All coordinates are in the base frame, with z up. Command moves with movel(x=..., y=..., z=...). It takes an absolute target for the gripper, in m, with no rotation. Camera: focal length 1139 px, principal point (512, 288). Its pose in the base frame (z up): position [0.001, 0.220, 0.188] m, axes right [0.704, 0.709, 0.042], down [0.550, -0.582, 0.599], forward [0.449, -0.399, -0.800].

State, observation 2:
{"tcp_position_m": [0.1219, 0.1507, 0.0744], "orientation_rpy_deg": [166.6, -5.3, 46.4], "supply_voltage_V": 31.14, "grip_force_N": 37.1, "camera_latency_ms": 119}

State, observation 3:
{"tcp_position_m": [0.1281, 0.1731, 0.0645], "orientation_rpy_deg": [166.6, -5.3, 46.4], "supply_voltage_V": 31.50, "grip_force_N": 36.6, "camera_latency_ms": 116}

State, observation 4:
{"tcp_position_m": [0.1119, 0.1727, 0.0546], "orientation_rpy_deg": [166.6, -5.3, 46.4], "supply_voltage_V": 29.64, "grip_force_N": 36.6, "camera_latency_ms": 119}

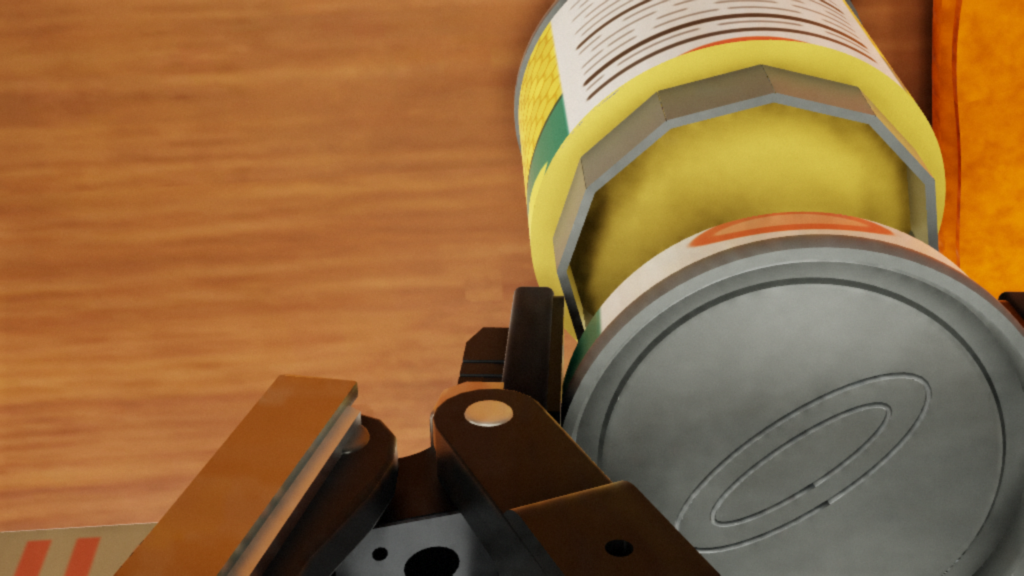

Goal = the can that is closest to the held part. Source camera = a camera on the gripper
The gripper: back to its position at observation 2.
movel(x=0.1219, y=0.1507, z=0.0744)
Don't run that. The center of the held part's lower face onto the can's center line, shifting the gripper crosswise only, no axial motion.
movel(x=0.1015, y=0.1799, z=0.0546)
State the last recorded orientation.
[166.6, -5.3, 46.4]
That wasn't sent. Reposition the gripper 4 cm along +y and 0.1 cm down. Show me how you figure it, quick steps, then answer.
Now at [0.1119, 0.1727, 0.0546]
Move by [0.0000, 0.0400, -0.0010]
x: 0.1119 + 0.0000 = 0.1119
y: 0.1727 + 0.0400 = 0.2127
z: 0.0546 - 0.0010 = 0.0536
Answer: movel(x=0.1119, y=0.2127, z=0.0536)
